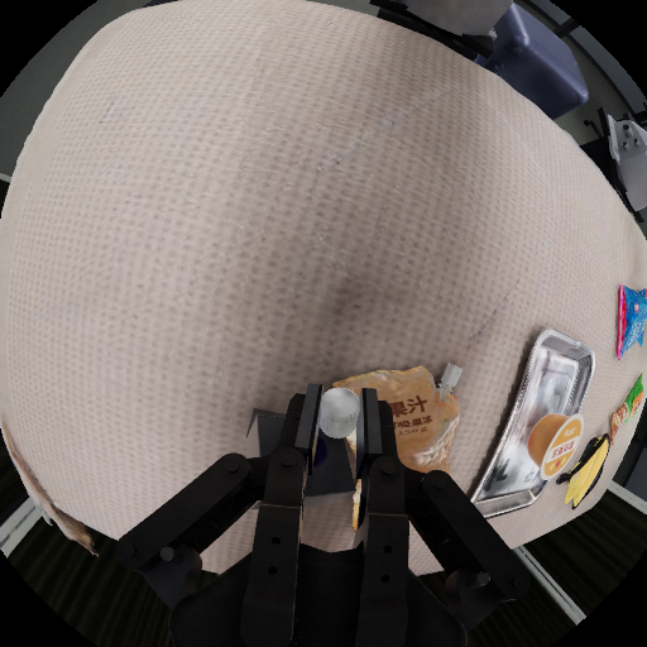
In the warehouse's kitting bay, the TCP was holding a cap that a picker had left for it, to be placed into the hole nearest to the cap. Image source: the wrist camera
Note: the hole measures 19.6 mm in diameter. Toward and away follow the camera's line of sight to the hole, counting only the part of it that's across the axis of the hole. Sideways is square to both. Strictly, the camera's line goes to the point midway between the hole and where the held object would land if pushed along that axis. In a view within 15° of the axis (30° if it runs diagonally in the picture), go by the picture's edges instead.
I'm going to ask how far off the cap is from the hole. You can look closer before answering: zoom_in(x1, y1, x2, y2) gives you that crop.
zoom_in(240, 370, 370, 500)
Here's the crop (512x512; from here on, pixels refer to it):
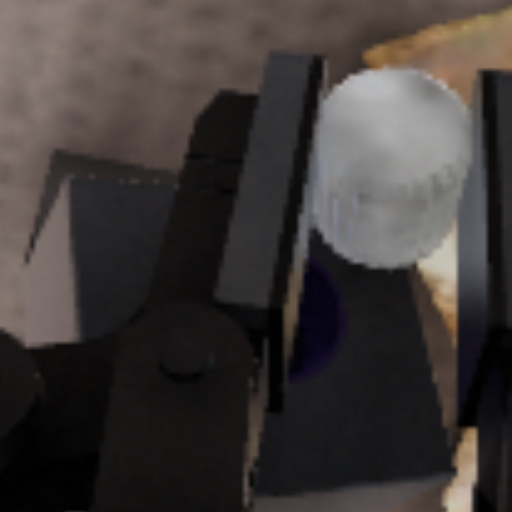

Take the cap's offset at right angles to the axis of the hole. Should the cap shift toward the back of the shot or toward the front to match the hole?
Toward the front

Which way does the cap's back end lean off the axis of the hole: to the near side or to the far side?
near side

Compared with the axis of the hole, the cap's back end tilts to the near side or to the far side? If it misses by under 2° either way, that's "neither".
near side
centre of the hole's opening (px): [272, 308]
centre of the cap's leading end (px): [384, 207]
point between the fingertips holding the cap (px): [393, 156]
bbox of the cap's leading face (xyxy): [312, 148, 455, 270]
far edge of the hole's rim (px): [315, 265]
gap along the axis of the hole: 14.1 mm
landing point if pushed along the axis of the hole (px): [340, 252]
